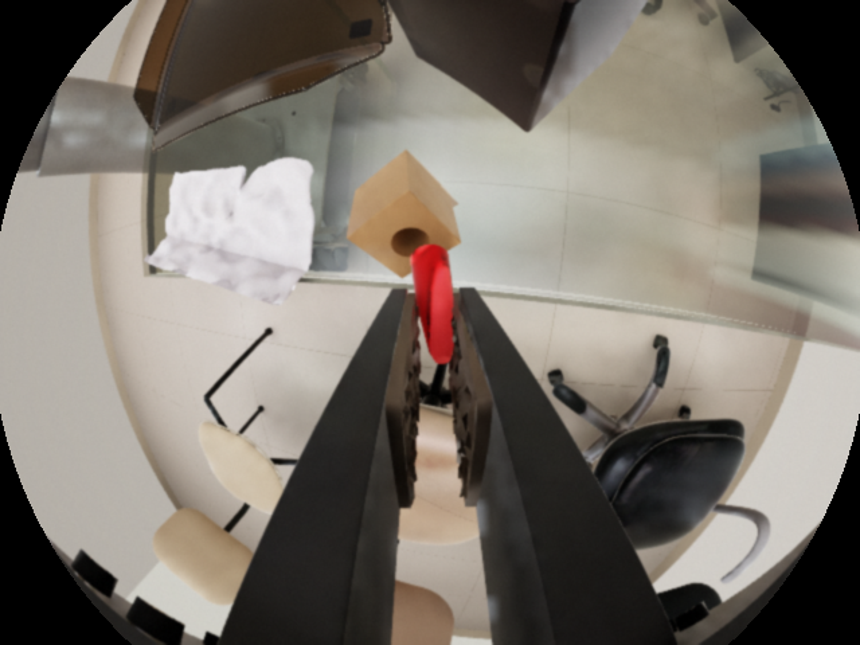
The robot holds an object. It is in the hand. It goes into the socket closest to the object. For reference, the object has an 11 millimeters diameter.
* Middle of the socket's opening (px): x=410, y=243
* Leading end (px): x=429, y=259
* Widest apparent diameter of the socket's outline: 40 px
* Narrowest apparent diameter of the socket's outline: 29 px
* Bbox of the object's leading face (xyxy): [410, 244, 449, 272]
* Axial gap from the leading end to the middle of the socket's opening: 1.08 cm
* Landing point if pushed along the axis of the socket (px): x=426, y=235
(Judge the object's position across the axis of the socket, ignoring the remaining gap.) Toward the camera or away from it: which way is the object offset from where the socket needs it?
Toward
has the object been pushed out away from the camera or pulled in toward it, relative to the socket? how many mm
pulled in toward the camera, 2.7 mm
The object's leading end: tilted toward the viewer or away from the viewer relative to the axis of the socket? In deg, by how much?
1° away
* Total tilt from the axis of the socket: 1°
